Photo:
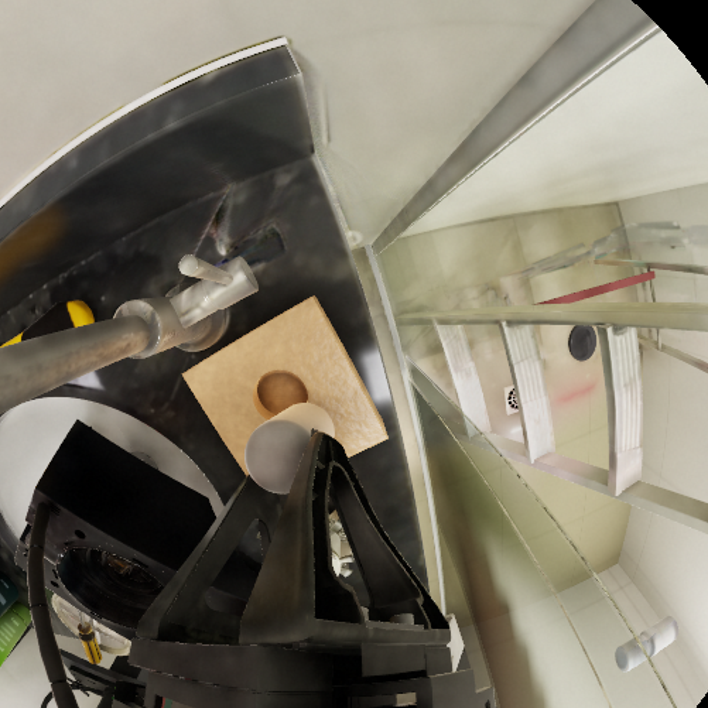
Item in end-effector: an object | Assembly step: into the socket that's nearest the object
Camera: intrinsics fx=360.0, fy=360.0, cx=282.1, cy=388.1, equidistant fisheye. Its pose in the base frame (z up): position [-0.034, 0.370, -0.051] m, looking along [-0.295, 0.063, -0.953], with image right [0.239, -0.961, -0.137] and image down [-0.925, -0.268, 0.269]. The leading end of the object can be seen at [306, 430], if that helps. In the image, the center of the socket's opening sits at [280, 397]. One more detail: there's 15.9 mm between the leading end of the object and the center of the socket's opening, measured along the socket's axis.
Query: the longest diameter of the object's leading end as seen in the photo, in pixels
57 px
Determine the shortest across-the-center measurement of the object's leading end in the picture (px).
55 px
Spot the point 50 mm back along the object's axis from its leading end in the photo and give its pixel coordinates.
[279, 459]
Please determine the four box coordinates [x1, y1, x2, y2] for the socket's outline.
[252, 369, 308, 423]
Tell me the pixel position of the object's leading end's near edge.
[315, 404]
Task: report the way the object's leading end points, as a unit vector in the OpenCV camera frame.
[0.26, -0.09, 0.96]
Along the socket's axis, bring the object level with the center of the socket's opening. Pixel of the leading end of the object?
[308, 419]
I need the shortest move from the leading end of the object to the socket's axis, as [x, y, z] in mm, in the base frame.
[7.9, 17.9, 0.0]
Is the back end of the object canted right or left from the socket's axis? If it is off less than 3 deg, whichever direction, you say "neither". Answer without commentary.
left
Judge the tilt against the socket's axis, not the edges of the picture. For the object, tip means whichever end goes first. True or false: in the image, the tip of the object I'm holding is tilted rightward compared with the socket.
True
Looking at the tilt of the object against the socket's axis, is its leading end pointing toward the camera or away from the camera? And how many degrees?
away, 7.5 deg
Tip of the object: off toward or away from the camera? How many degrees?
Away, 7.5°
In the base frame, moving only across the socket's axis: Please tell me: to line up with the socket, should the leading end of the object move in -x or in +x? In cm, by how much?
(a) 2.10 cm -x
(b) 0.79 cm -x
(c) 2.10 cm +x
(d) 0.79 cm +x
d
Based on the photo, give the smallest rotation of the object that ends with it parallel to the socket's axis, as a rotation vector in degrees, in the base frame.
[9, -8, 0]
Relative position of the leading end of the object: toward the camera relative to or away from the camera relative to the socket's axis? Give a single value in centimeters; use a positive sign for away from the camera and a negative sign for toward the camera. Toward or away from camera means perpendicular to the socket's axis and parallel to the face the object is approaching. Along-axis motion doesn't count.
0.70
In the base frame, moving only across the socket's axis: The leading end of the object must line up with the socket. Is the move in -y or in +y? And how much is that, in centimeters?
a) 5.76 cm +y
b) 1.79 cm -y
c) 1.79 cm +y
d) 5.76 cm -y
c
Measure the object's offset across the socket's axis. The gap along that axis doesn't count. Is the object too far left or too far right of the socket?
right
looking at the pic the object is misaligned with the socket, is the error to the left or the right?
to the right
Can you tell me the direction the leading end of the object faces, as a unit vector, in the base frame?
[-0.14, -0.16, -0.98]
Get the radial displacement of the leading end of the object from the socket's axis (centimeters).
1.95 cm
